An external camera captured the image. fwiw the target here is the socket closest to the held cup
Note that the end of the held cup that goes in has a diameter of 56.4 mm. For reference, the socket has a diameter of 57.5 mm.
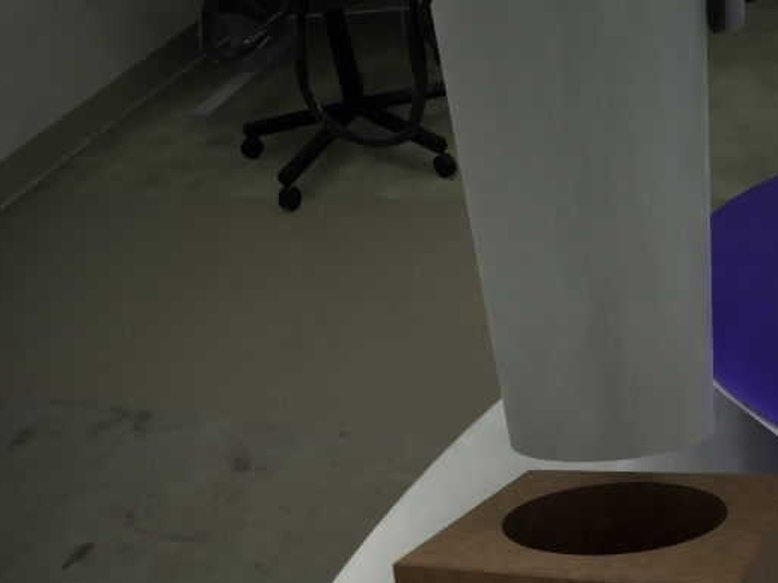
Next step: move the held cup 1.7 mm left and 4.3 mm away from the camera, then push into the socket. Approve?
Not yet. That move goes the wrong way. Shift the held cup 1.7 mm left and 4.3 mm toward the camera. Then guide it straight in.
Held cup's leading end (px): (610, 434)
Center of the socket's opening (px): (612, 515)
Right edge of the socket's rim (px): (727, 506)
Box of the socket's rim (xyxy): [501, 482, 727, 555]
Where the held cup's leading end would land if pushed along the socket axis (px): (618, 509)
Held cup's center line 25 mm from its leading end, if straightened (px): (600, 340)
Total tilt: 0°
